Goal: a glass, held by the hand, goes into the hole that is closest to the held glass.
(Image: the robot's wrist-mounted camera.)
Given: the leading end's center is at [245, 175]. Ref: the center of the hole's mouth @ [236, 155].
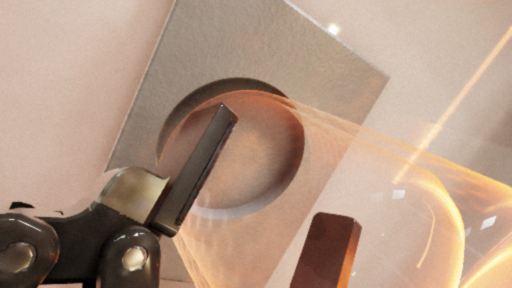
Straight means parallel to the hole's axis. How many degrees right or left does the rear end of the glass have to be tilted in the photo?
6.4° left.

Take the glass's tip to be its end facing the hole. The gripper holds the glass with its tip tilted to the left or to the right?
The tip is tilted to the left.

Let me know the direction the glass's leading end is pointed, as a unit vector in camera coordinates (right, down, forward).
[-0.43, -0.25, 0.87]

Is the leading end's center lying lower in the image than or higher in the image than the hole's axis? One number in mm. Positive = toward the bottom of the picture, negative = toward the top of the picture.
1.3

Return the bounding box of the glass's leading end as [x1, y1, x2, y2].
[155, 89, 313, 251]

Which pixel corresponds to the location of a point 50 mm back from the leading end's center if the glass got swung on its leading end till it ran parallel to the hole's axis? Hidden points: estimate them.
[294, 252]

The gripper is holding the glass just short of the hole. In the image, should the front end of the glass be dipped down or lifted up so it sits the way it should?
up

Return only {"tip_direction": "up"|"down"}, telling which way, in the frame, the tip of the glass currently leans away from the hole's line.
{"tip_direction": "down"}
